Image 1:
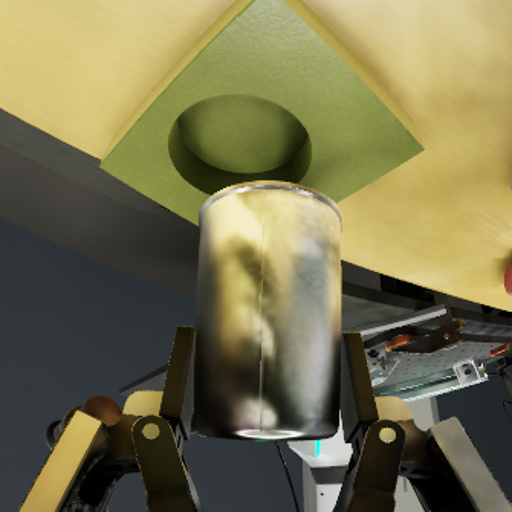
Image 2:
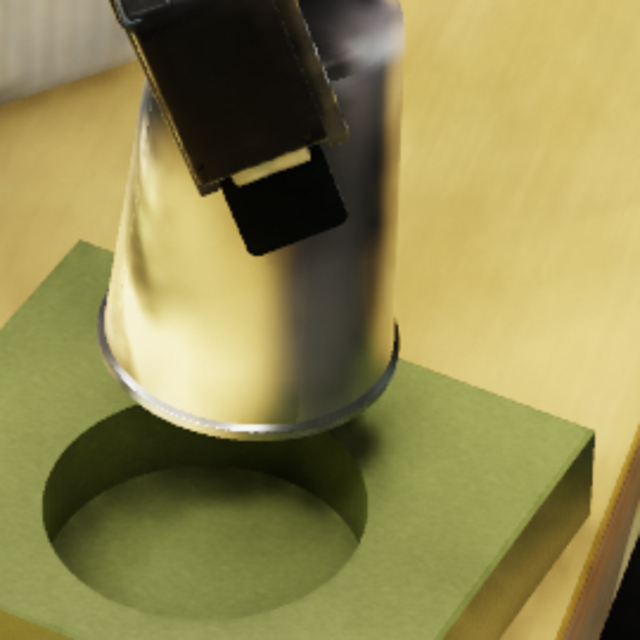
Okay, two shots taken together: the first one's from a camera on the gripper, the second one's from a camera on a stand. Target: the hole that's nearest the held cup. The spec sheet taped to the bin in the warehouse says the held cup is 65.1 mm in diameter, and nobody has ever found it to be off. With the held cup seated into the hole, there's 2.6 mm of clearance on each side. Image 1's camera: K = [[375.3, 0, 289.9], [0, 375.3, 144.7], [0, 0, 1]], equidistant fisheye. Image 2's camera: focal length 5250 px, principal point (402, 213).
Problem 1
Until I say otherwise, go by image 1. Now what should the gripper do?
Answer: Tilt the held cup's back end 4.4° toward the viewer, pivoting on its leading end. Shift the held cup 16.8 mm to the left and 12.7 mm toward the viewer. Then guide it straight in.
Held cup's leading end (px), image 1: (270, 225)
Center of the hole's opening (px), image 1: (239, 155)
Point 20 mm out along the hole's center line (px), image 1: (235, 185)
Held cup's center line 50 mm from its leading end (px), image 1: (268, 333)
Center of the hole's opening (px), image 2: (205, 504)
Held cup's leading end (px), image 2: (248, 338)
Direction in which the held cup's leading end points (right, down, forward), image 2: [-0.10, 0.76, 0.64]
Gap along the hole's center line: 31.3 mm
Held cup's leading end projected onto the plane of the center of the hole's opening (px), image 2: (248, 444)
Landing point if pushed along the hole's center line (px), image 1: (271, 175)
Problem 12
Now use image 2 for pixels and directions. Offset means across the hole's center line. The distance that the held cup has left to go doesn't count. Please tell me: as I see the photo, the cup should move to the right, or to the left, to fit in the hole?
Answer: To the left
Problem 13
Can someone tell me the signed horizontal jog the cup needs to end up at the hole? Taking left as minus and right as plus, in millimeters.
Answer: -9.3 mm
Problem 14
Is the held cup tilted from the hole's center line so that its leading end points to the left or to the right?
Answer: Left
